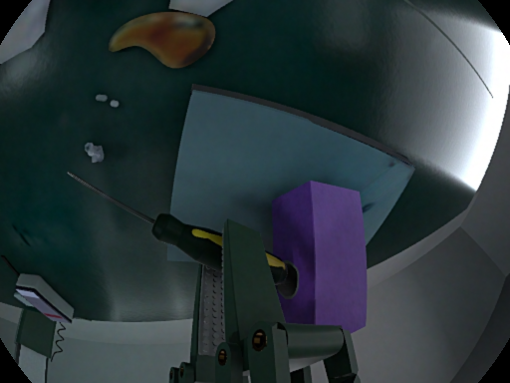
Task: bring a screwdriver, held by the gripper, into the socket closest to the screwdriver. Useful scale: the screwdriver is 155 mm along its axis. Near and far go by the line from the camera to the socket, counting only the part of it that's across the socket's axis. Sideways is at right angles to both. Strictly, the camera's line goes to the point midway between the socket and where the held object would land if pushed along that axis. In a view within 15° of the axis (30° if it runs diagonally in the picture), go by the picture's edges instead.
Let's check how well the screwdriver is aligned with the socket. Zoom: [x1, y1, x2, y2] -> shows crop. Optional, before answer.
[170, 180, 350, 360]
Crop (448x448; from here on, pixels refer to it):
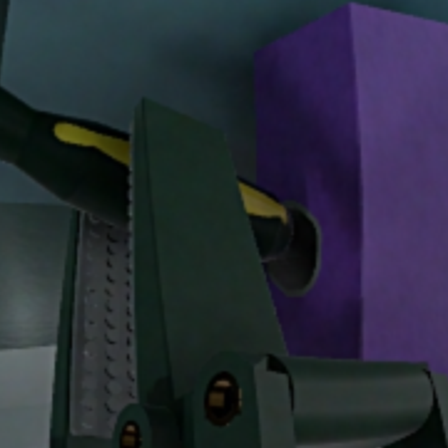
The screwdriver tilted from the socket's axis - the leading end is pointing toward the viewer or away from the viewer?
away
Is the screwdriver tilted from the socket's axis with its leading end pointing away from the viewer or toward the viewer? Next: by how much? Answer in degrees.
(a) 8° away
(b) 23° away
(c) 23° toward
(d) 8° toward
a
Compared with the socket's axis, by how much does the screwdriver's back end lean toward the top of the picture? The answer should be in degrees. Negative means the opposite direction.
18
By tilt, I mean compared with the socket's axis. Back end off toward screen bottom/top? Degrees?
Toward screen top, 18°
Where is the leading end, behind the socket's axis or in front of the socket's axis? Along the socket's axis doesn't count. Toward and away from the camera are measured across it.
in front
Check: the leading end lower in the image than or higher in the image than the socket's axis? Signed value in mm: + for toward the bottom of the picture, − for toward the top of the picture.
-4
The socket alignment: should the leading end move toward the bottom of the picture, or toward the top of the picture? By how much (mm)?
down, 4 mm
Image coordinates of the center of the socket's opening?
(290, 249)
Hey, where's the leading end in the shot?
(280, 236)
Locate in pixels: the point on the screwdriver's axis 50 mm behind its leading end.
(125, 180)
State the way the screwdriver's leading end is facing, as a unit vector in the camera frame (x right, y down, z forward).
[0.81, 0.46, 0.36]
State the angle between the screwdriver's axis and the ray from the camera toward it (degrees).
52°
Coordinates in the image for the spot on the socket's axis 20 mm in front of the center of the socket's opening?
(232, 254)
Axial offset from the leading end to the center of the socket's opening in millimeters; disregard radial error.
8 mm
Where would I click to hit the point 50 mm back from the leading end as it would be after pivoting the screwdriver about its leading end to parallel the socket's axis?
(108, 242)
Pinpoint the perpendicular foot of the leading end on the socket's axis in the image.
(269, 251)
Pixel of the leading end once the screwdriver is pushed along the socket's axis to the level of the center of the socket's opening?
(302, 234)
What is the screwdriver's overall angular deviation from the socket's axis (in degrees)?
19°
